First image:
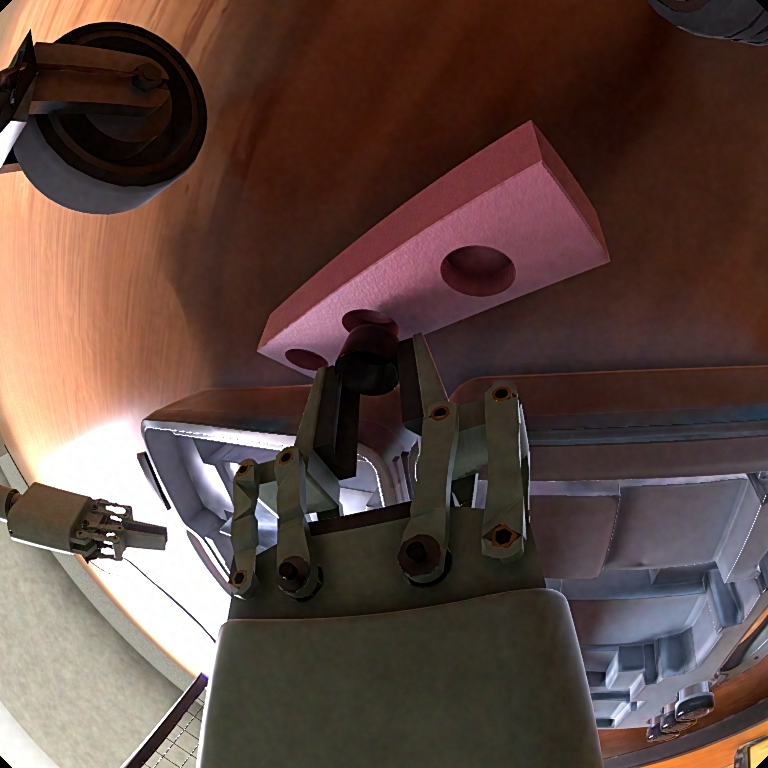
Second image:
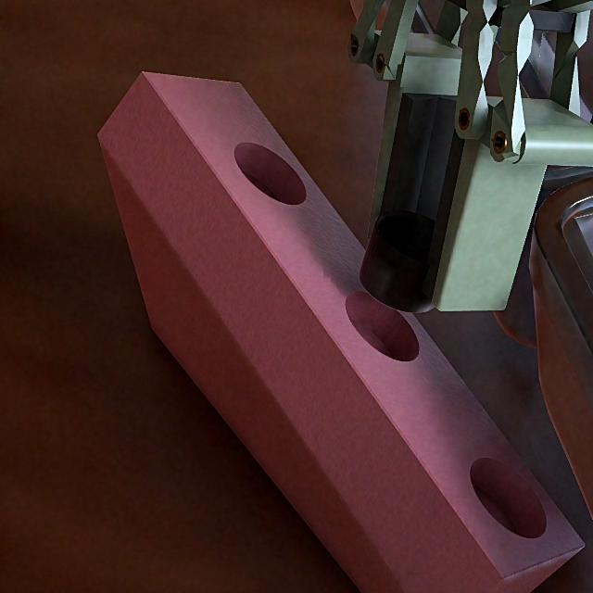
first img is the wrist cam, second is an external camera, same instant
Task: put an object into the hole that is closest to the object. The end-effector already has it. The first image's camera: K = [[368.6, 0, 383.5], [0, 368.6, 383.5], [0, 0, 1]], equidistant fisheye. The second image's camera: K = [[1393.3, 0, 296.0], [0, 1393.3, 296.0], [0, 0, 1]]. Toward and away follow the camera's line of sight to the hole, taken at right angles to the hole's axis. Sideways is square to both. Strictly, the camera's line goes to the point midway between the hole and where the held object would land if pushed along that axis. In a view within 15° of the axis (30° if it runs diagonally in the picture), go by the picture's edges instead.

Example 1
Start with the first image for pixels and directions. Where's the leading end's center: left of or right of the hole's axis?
right
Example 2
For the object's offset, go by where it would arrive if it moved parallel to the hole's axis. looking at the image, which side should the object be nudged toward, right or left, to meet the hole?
left
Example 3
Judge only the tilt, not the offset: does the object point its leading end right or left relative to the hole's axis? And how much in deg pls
right, 2°
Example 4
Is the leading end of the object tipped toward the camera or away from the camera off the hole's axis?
away
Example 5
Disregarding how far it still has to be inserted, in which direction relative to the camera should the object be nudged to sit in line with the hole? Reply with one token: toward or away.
away
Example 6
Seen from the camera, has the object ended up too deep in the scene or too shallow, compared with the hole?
Too shallow
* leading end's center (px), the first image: (374, 343)
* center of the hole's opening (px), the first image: (370, 326)
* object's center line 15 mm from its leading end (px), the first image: (368, 367)
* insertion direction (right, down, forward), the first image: [0.18, -0.90, 0.40]
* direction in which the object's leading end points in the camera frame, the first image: [0.16, -0.75, 0.64]
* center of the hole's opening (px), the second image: (382, 325)
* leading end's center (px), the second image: (396, 289)
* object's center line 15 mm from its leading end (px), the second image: (415, 249)
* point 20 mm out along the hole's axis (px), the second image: (423, 282)
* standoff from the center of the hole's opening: 10.8 mm
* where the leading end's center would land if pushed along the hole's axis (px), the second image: (375, 312)
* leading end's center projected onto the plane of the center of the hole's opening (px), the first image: (378, 324)
